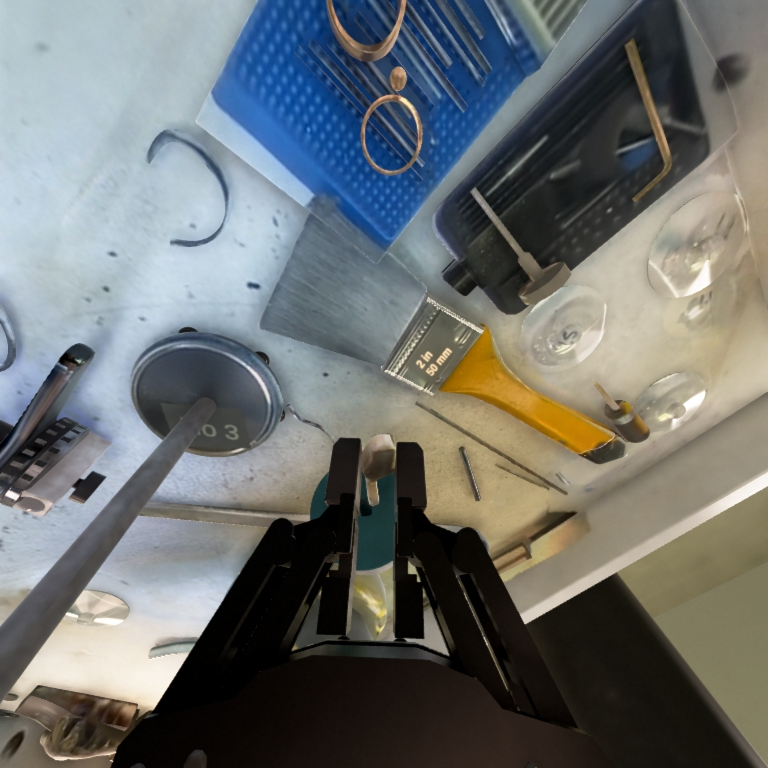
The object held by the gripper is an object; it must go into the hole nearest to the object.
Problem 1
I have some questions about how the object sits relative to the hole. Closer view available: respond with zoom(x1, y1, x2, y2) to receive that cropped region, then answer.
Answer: zoom(330, 450, 430, 550)
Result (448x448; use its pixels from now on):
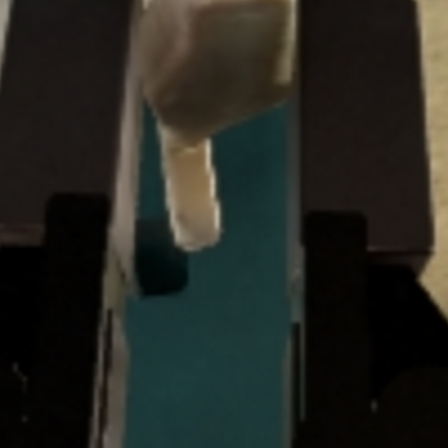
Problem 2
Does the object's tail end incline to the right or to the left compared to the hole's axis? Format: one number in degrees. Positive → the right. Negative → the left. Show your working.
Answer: Leading end at [195, 222]
50 mm back along its center line: [175, 59]
If it were straight, that would be at [174, 50]
The difference has a component of 1.2 px to the right
At about 13.52 px/mm, that's 1.2 / 13.52 = 0.1 mm
Its tail end leans asin(0.1 / 50) = 0° that way
Answer: 0
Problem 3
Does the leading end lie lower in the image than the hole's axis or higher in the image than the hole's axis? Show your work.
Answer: Leading end at [195, 222], hole at [153, 256]
Gap along the axis ≈ 3.8 mm
Pushed straight in, it lands at [196, 231]
Its miss has a component of 25.2 px toward the top of the picture
Scale that way ≈ 9.88 px/mm
Offset = 25.2 / 9.88 = 2.6 mm
Answer: higher
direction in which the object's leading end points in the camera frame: [0.00, 0.56, 0.83]
